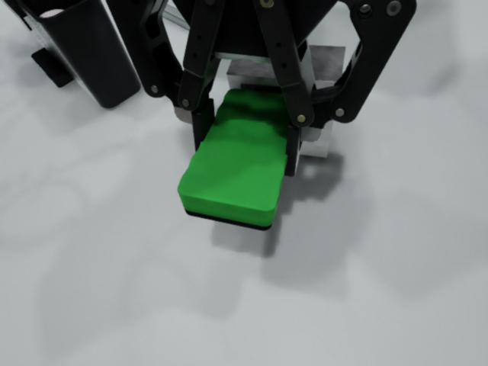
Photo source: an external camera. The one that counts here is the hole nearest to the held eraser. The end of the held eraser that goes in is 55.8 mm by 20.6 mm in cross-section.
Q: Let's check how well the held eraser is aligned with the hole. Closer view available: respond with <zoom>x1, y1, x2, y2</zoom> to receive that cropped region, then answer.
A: <zoom>50, 0, 340, 290</zoom>
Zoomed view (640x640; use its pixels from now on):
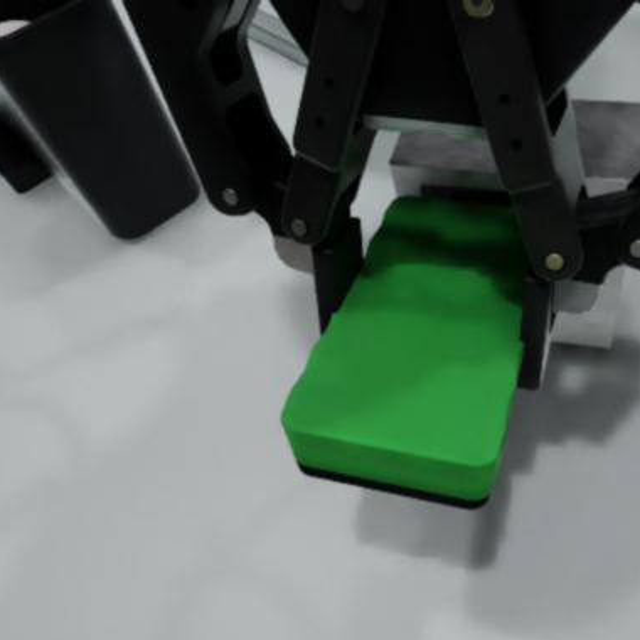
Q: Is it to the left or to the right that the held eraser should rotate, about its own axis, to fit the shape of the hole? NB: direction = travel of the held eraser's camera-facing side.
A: Left
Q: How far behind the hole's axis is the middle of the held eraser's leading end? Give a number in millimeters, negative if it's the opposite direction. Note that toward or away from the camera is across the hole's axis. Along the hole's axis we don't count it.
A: -1
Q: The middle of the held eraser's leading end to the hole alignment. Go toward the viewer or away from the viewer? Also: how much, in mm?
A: Away, 1 mm
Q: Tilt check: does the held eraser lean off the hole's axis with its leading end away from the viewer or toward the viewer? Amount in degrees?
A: Away, 11 degrees
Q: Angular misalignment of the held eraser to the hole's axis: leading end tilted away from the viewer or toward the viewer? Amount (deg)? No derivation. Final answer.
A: Away, 11 degrees
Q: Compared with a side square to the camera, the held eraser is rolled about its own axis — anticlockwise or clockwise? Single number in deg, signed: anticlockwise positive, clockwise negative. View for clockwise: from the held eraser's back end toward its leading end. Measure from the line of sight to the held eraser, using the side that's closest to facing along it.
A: +17
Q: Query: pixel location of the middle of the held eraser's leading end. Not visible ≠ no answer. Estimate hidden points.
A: (474, 226)
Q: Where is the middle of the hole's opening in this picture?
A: (514, 219)
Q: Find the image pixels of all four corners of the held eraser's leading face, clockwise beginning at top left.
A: (401, 192), (549, 209), (544, 260), (406, 242)
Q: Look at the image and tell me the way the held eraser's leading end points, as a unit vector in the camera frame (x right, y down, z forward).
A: [0.27, -0.75, 0.60]
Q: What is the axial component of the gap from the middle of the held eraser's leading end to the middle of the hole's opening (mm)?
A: 9 mm
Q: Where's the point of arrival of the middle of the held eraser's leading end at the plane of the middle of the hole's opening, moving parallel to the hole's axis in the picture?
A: (479, 208)
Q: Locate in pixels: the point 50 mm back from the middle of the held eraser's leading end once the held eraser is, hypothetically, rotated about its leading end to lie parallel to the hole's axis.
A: (439, 347)
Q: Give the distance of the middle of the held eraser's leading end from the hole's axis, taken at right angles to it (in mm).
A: 13 mm
